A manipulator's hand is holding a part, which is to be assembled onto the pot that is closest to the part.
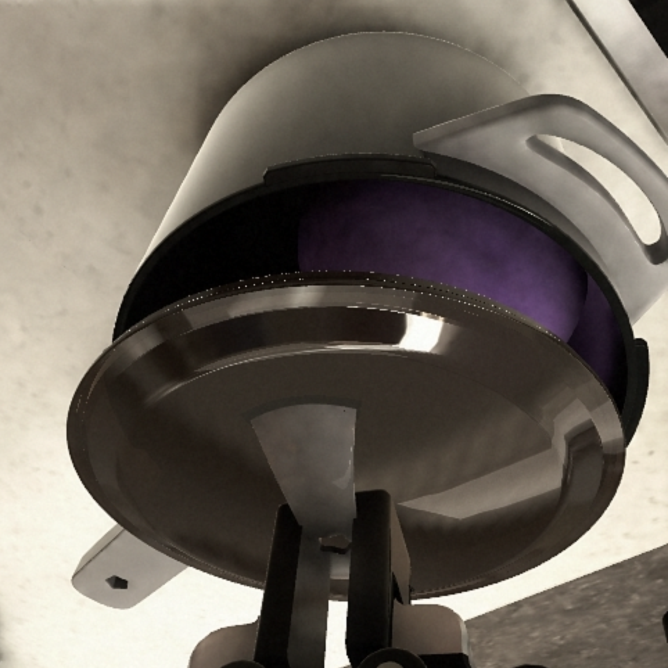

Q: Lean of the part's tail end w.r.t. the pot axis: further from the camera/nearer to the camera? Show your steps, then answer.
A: Leading end at (341, 459)
20 mm back along its center line: (337, 544)
If it were straight, that would be at (334, 536)
The difference has a component of 8.0 px further from the camera
At about 3.16 px/mm, that's 8.0 / 3.16 = 2.5 mm
Its tail end leans asin(2.5 / 20) = 7° that way, so its leading end points nearer to the camera
So: further
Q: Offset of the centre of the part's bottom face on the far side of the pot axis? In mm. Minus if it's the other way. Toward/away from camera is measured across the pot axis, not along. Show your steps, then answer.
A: Leading end at (341, 459), pot at (367, 402)
Gap along the axis ≈ 13.8 mm
Pushed straight on, it lands at (346, 412)
Its miss has a component of 12.4 px further from the camera
Scale that way ≈ 3.24 px/mm
Offset = 12.4 / 3.24 = 3.8 mm
So: +3.8
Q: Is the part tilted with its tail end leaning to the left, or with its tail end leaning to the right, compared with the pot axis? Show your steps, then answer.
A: Leading end at (341, 459)
20 mm back along its center line: (337, 544)
If it were straight, that would be at (334, 536)
The difference has a component of 3.4 px to the right
At about 5.17 px/mm, that's 3.4 / 5.17 = 0.7 mm
Its tail end leans asin(0.7 / 20) = 2° that way, so its leading end points to the left
So: right
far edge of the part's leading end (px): (333, 580)
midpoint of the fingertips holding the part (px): (343, 528)
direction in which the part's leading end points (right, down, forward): [0.06, -0.74, 0.67]
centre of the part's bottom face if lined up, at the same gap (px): (364, 448)
